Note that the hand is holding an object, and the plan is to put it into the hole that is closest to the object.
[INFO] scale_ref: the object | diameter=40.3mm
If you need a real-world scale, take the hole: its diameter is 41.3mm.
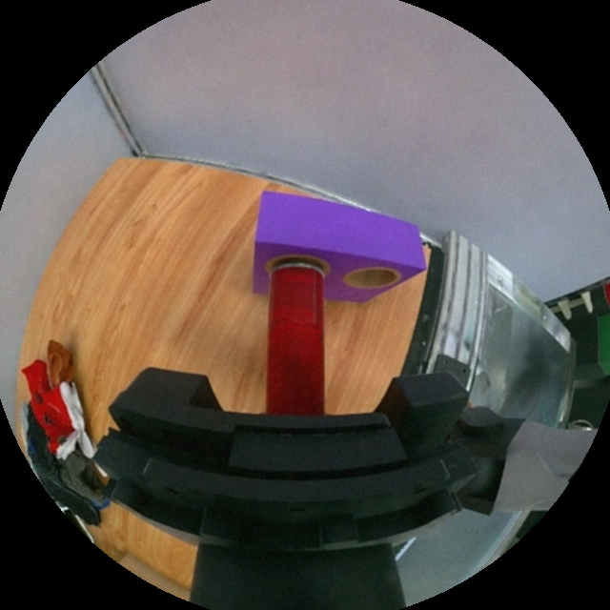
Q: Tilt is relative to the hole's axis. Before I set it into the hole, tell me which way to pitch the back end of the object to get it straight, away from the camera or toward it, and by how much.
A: Away from the camera by 3°
